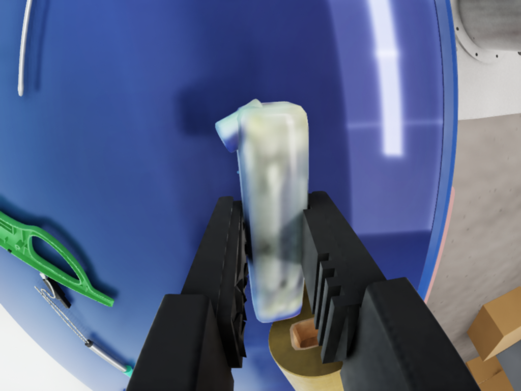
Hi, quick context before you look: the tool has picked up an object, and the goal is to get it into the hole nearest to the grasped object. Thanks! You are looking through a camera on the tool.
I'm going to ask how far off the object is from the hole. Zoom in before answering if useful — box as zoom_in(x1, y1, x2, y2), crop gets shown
zoom_in(130, 131, 390, 391)
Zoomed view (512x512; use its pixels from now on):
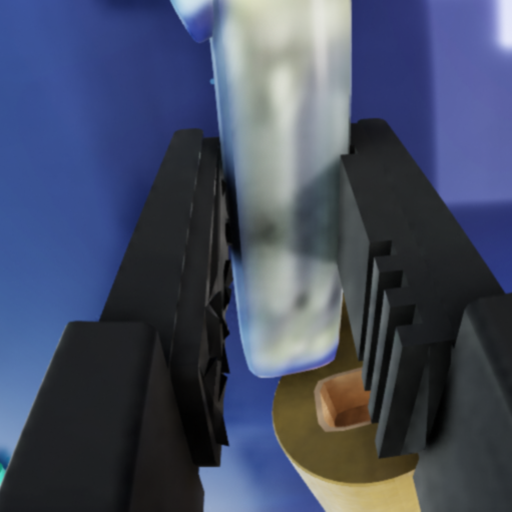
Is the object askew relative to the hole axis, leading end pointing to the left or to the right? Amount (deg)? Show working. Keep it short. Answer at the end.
Leading end at (289, 357)
50 mm back along its center line: (277, 51)
If it were straight, that would be at (162, 77)
The difference has a component of 116.5 px to the right
At about 9.3 px/mm, that's 116.5 / 9.3 = 12.5 mm
Its back end leans asin(12.5 / 50) = 14° that way, so its leading end points to the left
Answer: 14° left
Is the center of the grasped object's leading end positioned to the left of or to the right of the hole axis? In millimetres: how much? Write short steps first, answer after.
Leading end at (289, 357), hole at (368, 393)
Gap along the axis ≈ 8.7 mm
Pushed straight in, it lands at (303, 385)
Its miss has a component of 56.9 px to the left
Scale that way ≈ 6.02 px/mm
Offset = 56.9 / 6.02 = 9.5 mm
Answer: 9.5 mm left
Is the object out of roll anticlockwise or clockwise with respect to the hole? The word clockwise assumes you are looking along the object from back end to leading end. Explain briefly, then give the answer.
Across its leading end, its midline runs from (249, 365) to (328, 349)
Matched to the hole, that would run from (249, 360) to (330, 354)
So it's rolled about 9° anticlockwise
Answer: Anticlockwise
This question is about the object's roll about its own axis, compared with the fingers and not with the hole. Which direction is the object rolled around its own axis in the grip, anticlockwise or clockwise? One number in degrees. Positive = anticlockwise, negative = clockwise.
9
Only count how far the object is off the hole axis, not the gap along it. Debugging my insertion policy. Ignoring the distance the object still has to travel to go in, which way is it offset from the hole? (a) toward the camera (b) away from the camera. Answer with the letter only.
b
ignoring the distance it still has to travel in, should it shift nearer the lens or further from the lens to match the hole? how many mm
nearer the lens, 6.7 mm
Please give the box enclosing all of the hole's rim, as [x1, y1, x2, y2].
[318, 357, 422, 431]
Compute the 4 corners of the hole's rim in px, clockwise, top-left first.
(318, 381), (407, 357), (422, 405), (325, 431)
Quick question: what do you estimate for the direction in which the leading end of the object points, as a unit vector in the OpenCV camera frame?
[0.06, 0.90, 0.44]
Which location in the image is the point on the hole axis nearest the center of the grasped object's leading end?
(358, 365)
